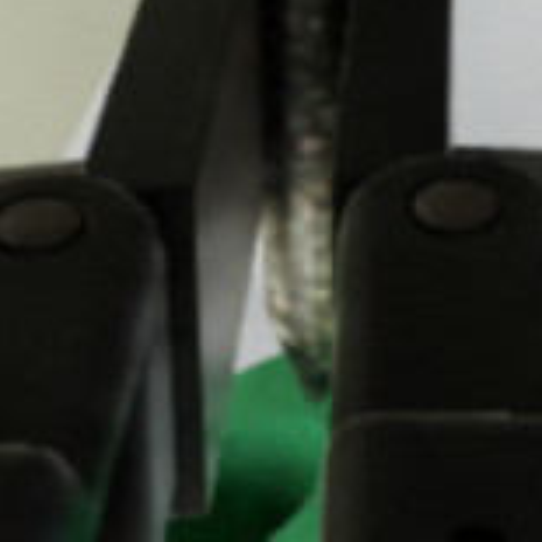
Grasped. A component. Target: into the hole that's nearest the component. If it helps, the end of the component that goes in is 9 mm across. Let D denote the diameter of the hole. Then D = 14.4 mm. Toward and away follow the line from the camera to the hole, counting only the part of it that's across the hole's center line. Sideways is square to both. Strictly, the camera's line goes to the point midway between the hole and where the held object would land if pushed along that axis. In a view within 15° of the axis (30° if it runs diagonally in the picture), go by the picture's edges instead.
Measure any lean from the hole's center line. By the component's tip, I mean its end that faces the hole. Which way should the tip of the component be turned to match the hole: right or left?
Right
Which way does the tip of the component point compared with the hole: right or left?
Left
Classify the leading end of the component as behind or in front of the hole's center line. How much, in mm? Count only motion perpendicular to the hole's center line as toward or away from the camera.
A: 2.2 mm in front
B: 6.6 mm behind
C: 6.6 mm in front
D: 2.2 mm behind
D
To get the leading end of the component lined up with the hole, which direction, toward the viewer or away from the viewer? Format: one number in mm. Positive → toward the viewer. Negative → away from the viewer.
2.2
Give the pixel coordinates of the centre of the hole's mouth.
(241, 489)
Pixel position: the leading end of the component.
(315, 399)
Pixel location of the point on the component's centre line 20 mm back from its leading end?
(313, 160)
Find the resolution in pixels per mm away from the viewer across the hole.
7.5
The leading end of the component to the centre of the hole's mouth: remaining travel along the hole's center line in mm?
1.1 mm
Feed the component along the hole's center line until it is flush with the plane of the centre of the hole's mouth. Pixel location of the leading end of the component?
(322, 411)
